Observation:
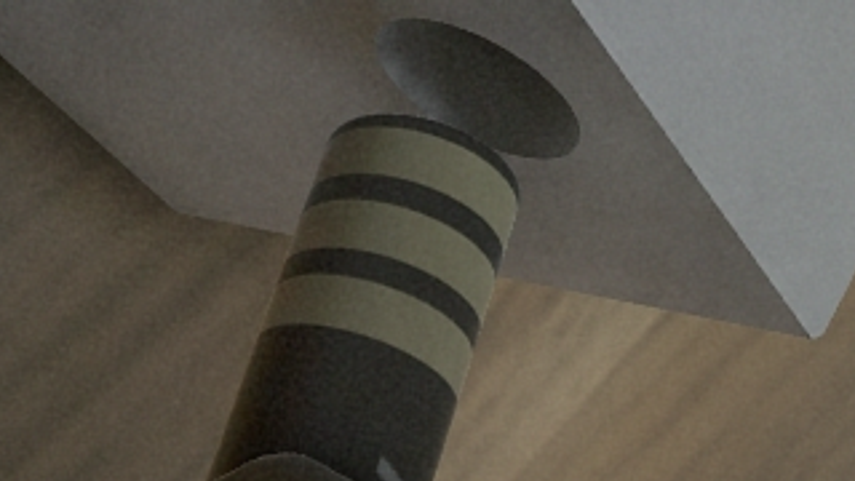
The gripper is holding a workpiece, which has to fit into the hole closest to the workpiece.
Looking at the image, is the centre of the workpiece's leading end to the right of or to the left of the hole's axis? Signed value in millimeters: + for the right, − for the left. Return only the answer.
-0.5

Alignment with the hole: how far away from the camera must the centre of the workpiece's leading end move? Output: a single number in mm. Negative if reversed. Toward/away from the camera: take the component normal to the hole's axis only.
-2.3

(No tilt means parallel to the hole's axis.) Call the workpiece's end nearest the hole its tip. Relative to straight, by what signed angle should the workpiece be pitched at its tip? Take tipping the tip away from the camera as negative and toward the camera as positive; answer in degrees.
+9°

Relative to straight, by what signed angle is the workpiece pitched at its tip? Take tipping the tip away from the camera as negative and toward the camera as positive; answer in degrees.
-9°

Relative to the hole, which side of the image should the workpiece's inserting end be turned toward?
Right

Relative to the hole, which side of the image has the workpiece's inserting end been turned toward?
Left

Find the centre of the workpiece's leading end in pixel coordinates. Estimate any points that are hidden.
(430, 152)

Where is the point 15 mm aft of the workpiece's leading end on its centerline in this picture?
(341, 416)

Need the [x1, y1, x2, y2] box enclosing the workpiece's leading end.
[334, 91, 527, 207]

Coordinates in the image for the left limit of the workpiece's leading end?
(335, 116)

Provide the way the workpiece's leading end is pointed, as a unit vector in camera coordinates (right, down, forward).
[0.31, -0.90, 0.30]

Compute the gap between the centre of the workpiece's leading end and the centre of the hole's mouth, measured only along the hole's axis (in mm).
3.0 mm

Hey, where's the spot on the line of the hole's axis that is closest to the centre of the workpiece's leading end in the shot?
(447, 142)

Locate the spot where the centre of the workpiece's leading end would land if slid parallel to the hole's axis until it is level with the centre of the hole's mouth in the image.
(457, 103)

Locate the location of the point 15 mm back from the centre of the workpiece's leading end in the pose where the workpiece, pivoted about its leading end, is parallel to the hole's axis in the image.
(287, 405)
